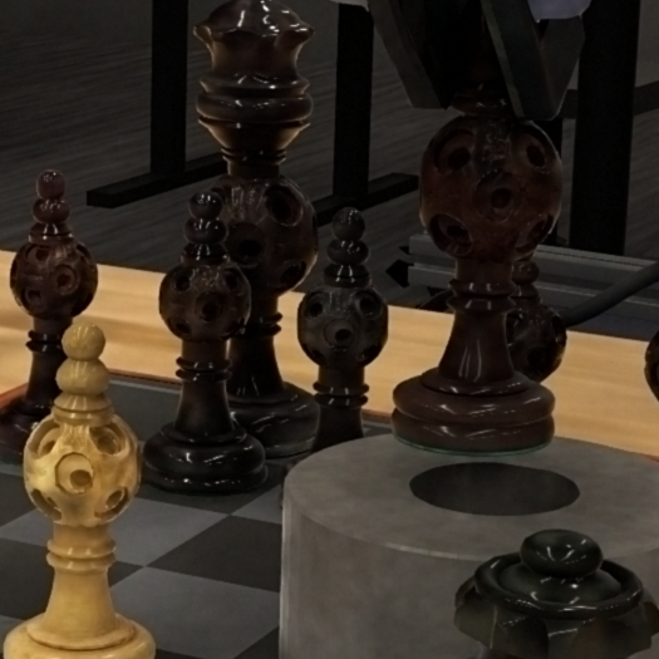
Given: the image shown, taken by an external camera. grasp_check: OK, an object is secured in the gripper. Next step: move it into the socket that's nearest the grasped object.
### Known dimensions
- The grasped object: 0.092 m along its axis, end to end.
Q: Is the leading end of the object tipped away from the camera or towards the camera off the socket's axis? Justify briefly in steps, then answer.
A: Leading end at (470, 438)
50 mm back along its center line: (488, 172)
If it were straight, that would be at (483, 174)
The difference has a component of 3.6 px away from the camera
At about 0.98 px/mm, that's 3.6 / 0.98 = 3.7 mm
Its top leans asin(3.7 / 50) = 4° that way, so its leading end points towards the camera
=> towards
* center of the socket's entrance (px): (495, 488)
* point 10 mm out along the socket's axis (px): (498, 437)
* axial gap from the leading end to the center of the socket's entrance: 9.2 mm
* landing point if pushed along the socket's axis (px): (468, 485)
